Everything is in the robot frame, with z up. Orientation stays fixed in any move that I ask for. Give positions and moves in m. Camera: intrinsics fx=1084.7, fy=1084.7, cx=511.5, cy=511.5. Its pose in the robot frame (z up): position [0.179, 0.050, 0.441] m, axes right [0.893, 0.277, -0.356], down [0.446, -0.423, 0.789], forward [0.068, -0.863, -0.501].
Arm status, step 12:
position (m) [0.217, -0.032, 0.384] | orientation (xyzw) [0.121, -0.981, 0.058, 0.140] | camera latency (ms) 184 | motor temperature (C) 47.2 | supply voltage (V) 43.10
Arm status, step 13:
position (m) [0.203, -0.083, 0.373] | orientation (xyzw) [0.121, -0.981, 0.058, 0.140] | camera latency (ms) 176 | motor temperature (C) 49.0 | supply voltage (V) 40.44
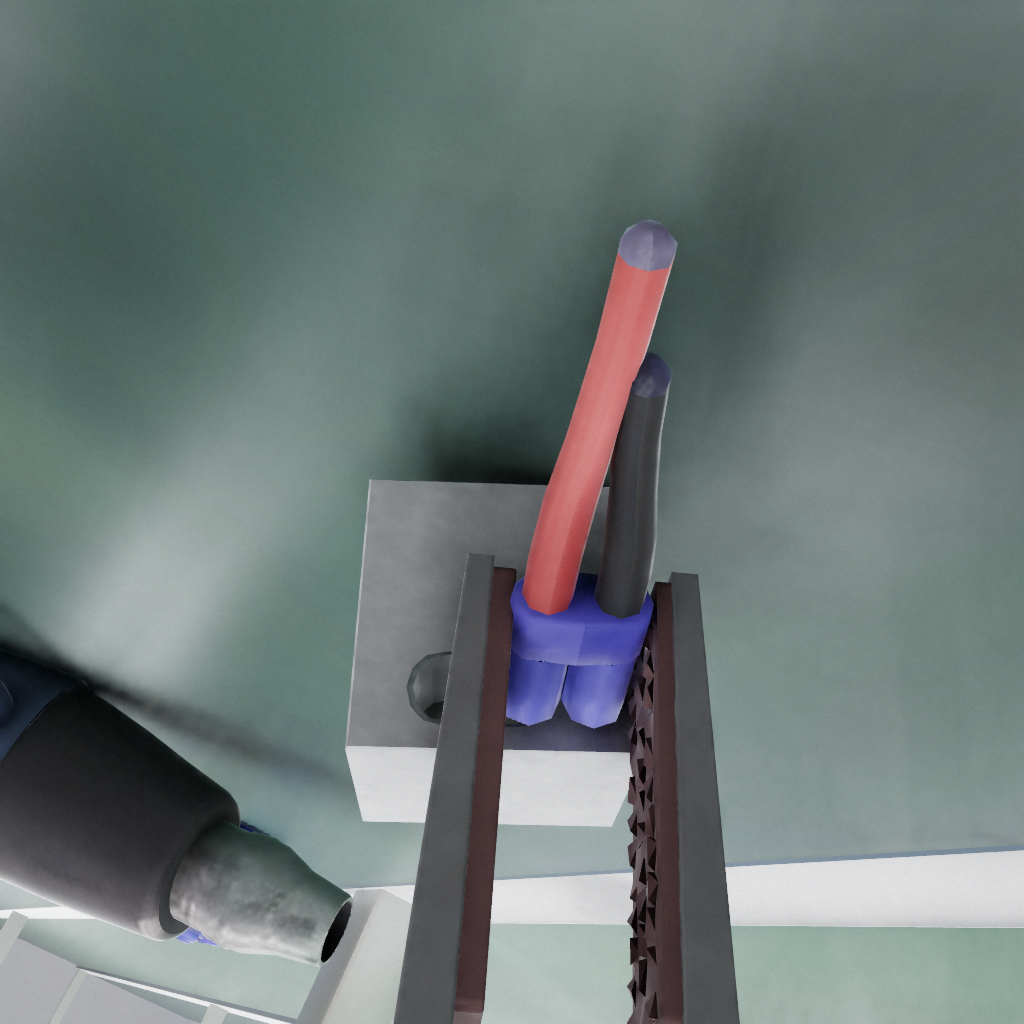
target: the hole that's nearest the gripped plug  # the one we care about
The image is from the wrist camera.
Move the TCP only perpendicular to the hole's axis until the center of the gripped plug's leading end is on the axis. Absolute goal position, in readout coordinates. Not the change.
[0.192, -0.086, 0.375]
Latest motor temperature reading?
49.0 C
